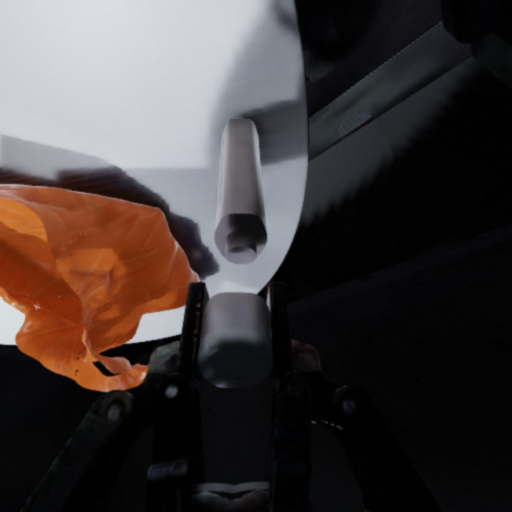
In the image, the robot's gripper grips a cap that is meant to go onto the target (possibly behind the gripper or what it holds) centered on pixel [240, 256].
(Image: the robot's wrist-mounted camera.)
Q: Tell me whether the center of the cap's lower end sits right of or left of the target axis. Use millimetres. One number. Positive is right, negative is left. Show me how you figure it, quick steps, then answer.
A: Leading end at (236, 322), target at (240, 256)
Gap along the axis ≈ 42.3 mm
Pushed straight on, it lands at (237, 247)
Its miss has a component of 3.2 px left
Scale that way ≈ 1.8 px/mm
Offset = 3.2 / 1.8 = 1.8 mm
=> -1.8

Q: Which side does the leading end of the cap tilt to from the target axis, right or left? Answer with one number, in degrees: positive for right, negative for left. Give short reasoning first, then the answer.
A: Leading end at (236, 322)
20 mm back along its center line: (235, 366)
If it were straight, that would be at (236, 369)
The difference has a component of 0.7 px left
At about 2.47 px/mm, that's 0.7 / 2.47 = 0.3 mm
Its tail end leans asin(0.3 / 20) = 1° that way, so its leading end points right
=> +1

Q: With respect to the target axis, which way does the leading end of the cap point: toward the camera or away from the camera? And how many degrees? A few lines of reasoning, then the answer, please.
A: If it were straight, the cap would be seen about 69° from end-on
It's seen about 59° from end-on
Its tail end leans 69 - 59 = 10° toward the camera, so its leading end points away from the camera
=> Away, 10 degrees

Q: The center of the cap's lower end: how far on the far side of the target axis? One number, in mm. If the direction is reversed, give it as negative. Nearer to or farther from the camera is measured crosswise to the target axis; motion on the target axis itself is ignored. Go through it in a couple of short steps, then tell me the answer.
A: Leading end at (236, 322), target at (240, 256)
Gap along the axis ≈ 42.3 mm
Pushed straight on, it lands at (237, 247)
Its miss has a component of 9.1 px toward the camera
Scale that way ≈ 1.04 px/mm
Offset = 9.1 / 1.04 = 8.8 mm
=> -8.8
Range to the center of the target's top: 15.3 cm
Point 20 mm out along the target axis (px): (240, 287)
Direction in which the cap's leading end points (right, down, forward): [-0.02, -0.71, 0.70]
